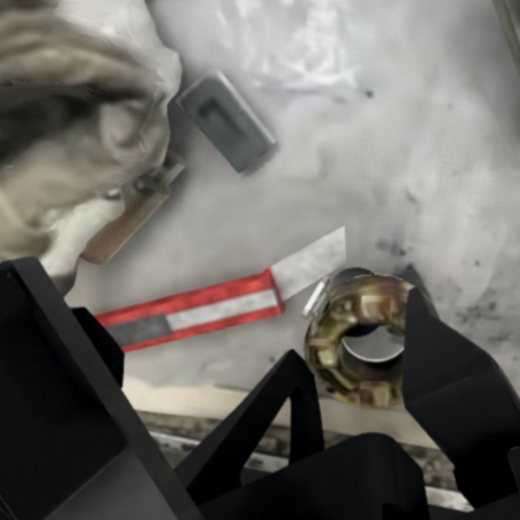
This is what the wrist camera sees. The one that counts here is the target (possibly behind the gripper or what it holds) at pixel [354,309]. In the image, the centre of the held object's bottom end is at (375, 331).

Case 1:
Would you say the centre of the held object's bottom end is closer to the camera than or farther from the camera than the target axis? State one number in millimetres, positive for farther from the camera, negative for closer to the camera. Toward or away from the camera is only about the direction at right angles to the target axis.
6.1

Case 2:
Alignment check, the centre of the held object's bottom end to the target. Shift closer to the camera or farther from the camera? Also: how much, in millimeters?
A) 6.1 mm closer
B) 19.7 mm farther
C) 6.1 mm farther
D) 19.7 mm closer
A

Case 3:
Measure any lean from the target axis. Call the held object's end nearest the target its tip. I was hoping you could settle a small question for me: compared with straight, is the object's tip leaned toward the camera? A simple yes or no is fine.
Yes

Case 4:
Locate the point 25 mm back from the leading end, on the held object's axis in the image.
(374, 368)

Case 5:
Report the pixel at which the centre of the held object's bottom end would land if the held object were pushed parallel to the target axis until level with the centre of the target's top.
(375, 324)
